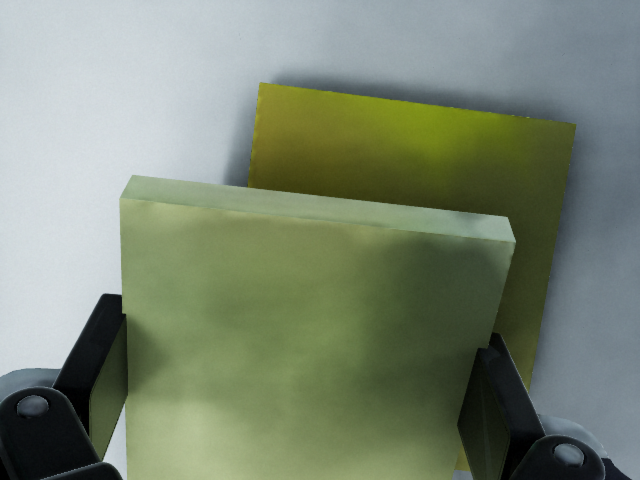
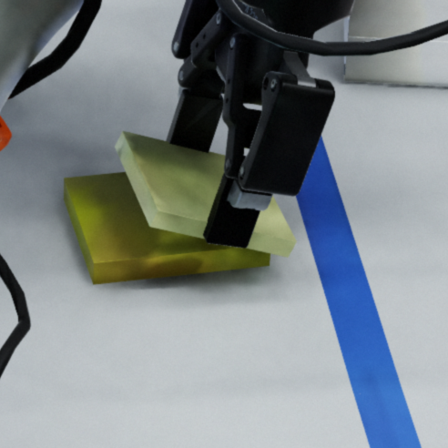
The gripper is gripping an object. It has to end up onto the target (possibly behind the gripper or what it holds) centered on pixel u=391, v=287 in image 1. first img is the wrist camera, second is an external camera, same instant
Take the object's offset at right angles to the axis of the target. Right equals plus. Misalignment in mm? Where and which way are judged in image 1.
-21.1 mm

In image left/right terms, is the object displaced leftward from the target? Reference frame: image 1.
Yes

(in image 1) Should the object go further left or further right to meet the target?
right

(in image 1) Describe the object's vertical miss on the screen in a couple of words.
Too far down

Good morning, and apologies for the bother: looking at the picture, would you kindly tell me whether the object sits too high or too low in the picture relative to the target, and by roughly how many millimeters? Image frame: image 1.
Too low, by 9.9 mm

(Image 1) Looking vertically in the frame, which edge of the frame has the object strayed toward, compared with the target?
The bottom edge

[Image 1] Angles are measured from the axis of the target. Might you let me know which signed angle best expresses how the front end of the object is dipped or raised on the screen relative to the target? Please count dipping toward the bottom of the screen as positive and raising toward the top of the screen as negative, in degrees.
-21°

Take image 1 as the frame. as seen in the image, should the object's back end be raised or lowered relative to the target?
it should be raised.

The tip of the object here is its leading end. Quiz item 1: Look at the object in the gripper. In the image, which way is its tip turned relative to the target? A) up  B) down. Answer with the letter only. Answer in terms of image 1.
A
